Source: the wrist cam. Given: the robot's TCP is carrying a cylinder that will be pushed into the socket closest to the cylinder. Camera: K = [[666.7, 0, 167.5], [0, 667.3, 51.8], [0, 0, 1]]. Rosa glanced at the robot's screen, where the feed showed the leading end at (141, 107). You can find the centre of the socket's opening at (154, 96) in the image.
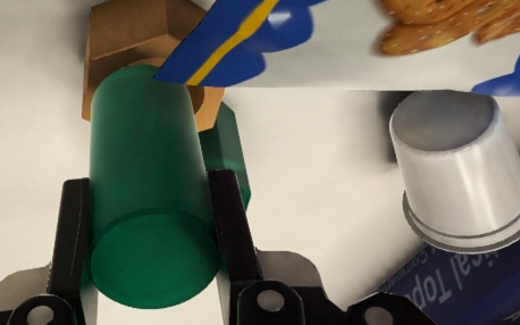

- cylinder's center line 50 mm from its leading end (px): (149, 223)
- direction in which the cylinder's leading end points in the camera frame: [-0.07, -0.46, 0.88]
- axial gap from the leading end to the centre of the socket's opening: 11 mm
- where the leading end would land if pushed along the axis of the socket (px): (140, 81)
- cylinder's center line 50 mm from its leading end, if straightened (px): (148, 256)
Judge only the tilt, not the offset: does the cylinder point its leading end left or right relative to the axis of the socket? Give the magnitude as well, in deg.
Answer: left, 1 deg
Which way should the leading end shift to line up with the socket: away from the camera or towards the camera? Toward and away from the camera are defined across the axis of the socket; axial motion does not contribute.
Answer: away
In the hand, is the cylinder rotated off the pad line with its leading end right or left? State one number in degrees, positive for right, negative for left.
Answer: -1
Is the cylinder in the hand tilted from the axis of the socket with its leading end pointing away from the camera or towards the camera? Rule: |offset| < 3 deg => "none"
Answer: away
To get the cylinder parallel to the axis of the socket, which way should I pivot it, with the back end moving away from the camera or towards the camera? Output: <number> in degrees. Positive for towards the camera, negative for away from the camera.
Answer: -13
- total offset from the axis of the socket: 8 mm
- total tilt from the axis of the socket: 13 deg
